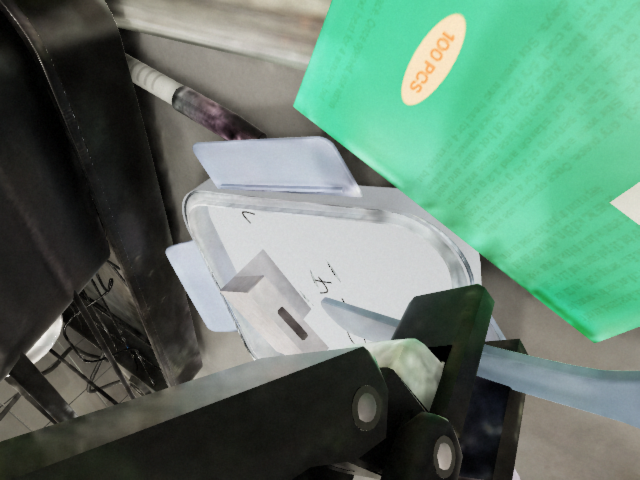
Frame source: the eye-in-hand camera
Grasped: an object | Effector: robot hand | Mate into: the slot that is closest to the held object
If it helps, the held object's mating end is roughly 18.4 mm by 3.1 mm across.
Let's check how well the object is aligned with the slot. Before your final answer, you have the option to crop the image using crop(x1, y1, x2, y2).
crop(250, 220, 420, 390)
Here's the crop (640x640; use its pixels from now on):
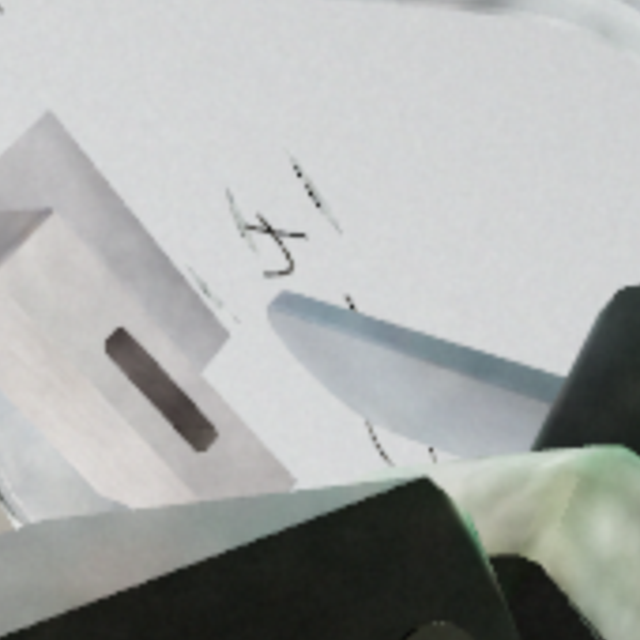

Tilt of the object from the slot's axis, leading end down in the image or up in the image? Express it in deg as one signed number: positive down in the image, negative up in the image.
-4.3

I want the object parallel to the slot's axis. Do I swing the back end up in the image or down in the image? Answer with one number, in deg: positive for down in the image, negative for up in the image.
-4.3

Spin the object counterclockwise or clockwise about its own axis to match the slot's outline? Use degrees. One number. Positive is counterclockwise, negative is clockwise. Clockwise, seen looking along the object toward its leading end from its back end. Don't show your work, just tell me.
-1.5

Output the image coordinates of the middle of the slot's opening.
(161, 390)

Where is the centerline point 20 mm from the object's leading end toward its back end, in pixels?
(402, 378)

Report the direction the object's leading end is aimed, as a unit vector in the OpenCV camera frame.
[-0.45, 0.02, 0.89]

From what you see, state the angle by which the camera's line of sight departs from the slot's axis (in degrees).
24.6

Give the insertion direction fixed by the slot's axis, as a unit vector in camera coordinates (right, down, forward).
[-0.47, 0.09, 0.88]

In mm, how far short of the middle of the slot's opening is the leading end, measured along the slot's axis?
31.6 mm

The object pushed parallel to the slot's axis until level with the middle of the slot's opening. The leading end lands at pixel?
(174, 332)

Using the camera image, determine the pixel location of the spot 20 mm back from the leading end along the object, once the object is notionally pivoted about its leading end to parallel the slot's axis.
(404, 362)
